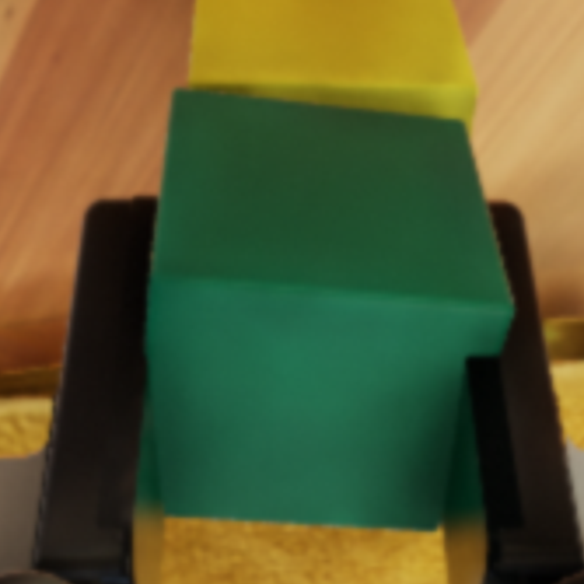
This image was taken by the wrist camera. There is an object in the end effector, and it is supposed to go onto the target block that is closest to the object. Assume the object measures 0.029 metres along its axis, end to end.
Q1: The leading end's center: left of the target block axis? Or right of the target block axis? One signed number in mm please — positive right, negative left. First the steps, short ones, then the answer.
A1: Leading end at [301, 220], target block at [328, 204]
Gap along the axis ≈ 2.7 mm
Pushed straight on, it lands at [301, 206]
Its miss has a component of 27.1 px left
Scale that way ≈ 9.26 px/mm
Offset = 27.1 / 9.26 = 2.9 mm
Answer: -2.9
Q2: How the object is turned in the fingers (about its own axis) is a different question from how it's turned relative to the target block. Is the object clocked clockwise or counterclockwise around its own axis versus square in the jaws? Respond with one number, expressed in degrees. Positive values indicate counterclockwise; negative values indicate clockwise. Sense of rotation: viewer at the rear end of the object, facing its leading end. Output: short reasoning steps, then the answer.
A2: Across its leading end, its midline runs from [162, 207] to [435, 233]
Square in the fingers, that would run from [163, 220] to [438, 221]
So it's rolled about 7° clockwise
Answer: -7
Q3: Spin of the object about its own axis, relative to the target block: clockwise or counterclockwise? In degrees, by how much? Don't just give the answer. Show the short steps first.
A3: Across its leading end, its midline runs from [162, 207] to [435, 233]
Matched to the target block, that would run from [162, 219] to [438, 222]
So it's rolled about 6° clockwise
Answer: 6° clockwise
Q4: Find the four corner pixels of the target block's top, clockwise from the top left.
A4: [185, 80], [481, 86], [446, 308], [195, 307]
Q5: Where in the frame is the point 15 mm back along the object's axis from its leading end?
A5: [306, 313]
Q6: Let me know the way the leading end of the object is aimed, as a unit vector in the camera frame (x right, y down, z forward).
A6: [-0.05, -0.66, 0.75]
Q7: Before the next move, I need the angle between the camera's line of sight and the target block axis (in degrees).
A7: 36
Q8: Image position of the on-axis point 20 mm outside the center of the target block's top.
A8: [338, 328]
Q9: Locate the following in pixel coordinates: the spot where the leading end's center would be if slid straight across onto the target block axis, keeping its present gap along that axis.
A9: [329, 219]
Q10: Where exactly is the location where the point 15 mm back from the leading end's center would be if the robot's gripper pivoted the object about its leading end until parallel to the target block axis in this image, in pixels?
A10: [306, 313]
